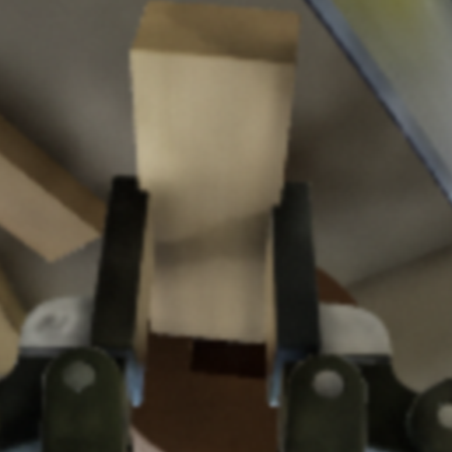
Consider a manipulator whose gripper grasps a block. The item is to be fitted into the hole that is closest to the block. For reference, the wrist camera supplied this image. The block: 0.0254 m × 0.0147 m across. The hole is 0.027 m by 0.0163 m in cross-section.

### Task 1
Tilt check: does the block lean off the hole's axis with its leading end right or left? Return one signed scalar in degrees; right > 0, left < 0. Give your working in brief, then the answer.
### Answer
Leading end at [211, 312]
50 mm back along its center line: [214, 150]
If it were straight, that would be at [233, 155]
The difference has a component of 19.8 px left
At about 5.58 px/mm, that's 19.8 / 5.58 = 3.5 mm
Its back end leans asin(3.5 / 50) = 4° that way, so its leading end points right
Answer: 4

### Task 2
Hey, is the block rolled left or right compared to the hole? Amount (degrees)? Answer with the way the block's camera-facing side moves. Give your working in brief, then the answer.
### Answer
Across its leading end, its midline runs from [156, 307] to [266, 318]
Matched to the hole, that would run from [155, 308] to [266, 316]
So it's rolled about 2° left
Answer: Left, 2 deg

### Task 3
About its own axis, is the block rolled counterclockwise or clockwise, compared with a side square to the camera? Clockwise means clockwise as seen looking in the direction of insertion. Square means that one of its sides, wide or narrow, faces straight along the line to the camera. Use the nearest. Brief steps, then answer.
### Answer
Across its leading end, its midline runs from [156, 307] to [266, 318]
Square to the camera, that would run from [155, 311] to [267, 313]
So it's rolled about 6° clockwise
Answer: Clockwise

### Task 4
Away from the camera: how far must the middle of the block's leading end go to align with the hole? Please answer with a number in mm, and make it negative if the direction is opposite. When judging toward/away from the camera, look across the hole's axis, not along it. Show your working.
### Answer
Leading end at [211, 312], hole at [244, 349]
Gap along the axis ≈ 20.4 mm
Pushed straight in, it lands at [205, 359]
Its miss has a component of 16.3 px toward the camera
Scale that way ≈ 3.41 px/mm
Offset = 16.3 / 3.41 = 4.8 mm
Answer: 4.8

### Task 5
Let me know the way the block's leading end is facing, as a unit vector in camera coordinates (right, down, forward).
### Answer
[-0.09, 0.58, 0.81]

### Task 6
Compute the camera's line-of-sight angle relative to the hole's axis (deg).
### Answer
32 deg
